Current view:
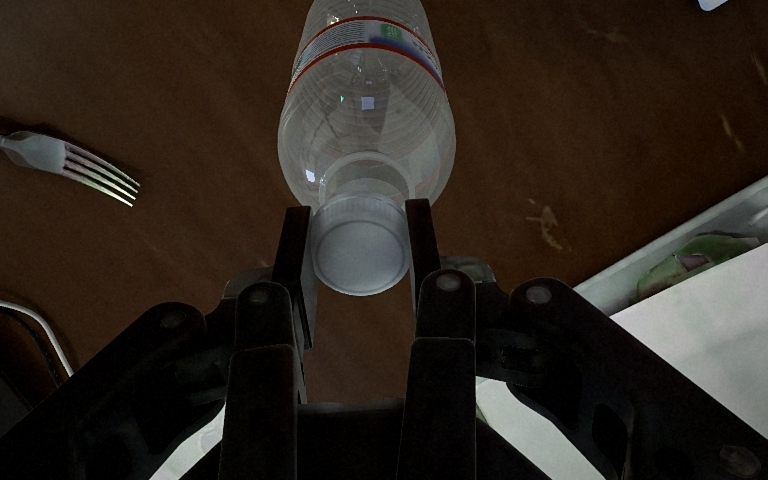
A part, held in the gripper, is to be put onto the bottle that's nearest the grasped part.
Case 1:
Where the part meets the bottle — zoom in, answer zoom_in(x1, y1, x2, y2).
zoom_in(260, 120, 460, 320)
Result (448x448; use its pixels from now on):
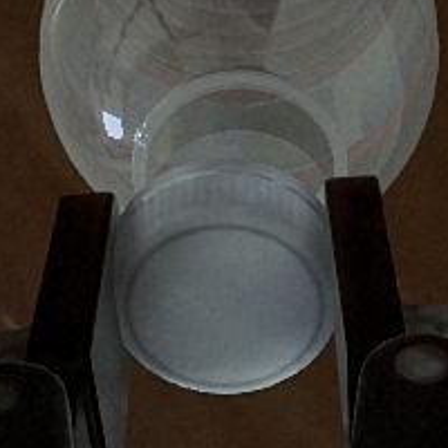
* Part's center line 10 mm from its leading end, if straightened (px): [225, 300]
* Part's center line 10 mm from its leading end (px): [224, 300]
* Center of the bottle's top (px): [240, 212]
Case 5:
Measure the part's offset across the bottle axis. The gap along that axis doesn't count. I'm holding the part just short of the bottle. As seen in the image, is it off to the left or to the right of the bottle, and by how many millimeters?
To the left, 2 mm
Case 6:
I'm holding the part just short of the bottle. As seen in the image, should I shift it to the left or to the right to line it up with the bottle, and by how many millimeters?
To the right, 2 mm
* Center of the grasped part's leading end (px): [225, 255]
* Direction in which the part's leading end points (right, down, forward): [-0.02, -0.56, 0.83]
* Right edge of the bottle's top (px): [335, 213]
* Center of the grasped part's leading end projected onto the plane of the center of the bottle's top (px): [226, 225]
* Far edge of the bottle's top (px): [239, 291]
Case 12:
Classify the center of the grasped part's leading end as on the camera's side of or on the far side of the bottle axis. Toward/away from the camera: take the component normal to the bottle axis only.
Far side
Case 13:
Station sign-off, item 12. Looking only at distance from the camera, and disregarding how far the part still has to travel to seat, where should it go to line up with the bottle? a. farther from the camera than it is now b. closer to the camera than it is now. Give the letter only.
b
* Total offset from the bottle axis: 3 mm
